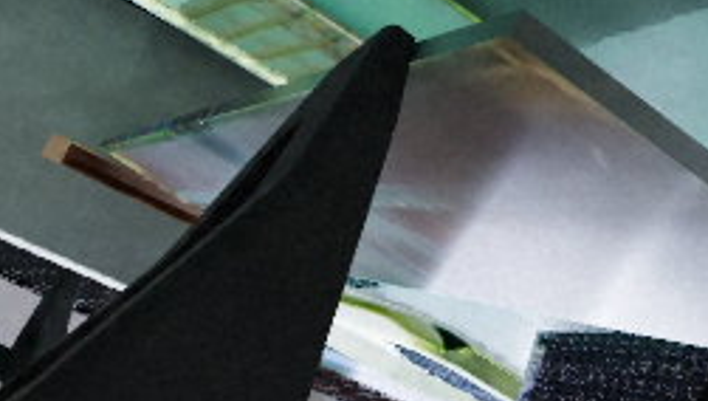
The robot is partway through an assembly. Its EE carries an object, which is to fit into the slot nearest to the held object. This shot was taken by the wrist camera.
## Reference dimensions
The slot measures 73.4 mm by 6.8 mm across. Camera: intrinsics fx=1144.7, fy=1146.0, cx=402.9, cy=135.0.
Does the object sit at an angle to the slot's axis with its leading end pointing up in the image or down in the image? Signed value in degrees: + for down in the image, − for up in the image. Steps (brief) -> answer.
Leading end at [197, 203]
50 mm back along its center line: [237, 205]
If it were straight, that would be at [253, 202]
The difference has a component of 2.0 px down in the image
At about 3.65 px/mm, that's 2.0 / 3.65 = 0.5 mm
Its back end leans asin(0.5 / 50) = 1° that way, so its leading end points up in the image
Final answer: -1

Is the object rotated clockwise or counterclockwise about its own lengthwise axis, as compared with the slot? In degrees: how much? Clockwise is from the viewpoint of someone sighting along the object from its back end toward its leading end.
7° clockwise

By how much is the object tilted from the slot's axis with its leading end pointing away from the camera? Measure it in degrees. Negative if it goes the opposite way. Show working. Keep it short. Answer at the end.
If it were straight, the object would be seen about 18° from end-on
It's seen about 12° from end-on
Its back end leans 18 - 12 = 6° towards the camera, so its leading end points away from the camera
Final answer: 6

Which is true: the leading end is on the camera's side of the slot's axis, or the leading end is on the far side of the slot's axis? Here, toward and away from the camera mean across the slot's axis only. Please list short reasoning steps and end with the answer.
Leading end at [197, 203], slot at [172, 203]
Gap along the axis ≈ 7.9 mm
Pushed straight in, it lands at [190, 203]
Its miss has a component of 17.8 px away from the camera
Scale that way ≈ 3.05 px/mm
Offset = 17.8 / 3.05 = 5.8 mm
Final answer: Far side
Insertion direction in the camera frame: [-0.47, 0.06, 0.88]
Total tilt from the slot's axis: 5°
